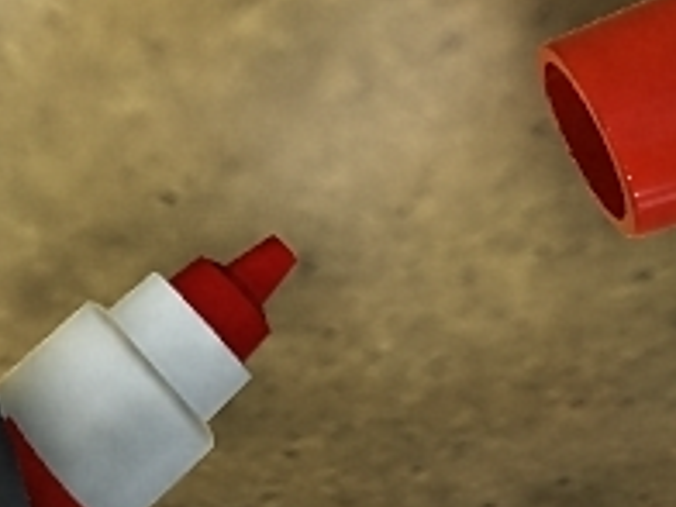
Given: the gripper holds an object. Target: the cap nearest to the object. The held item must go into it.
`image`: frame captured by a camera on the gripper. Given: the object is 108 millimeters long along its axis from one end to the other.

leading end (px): (284, 248)
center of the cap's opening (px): (583, 140)
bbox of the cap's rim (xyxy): [544, 61, 625, 219]
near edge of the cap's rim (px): (601, 133)
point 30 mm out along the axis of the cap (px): (226, 265)
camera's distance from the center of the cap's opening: 8.3 cm
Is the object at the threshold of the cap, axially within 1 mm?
no
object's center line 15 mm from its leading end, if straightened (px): (132, 301)
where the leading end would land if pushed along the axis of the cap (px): (578, 144)
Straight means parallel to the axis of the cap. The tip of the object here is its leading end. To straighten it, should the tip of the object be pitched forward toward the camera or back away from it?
The tip should be pitched forward toward the camera.
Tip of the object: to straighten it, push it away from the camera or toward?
Toward
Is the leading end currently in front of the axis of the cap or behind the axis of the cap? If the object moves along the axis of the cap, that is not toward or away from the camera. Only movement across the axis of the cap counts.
behind
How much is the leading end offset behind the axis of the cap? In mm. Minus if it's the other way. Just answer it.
+2.4
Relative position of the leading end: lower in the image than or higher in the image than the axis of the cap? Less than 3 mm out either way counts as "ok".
ok
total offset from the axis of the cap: 2.4 mm
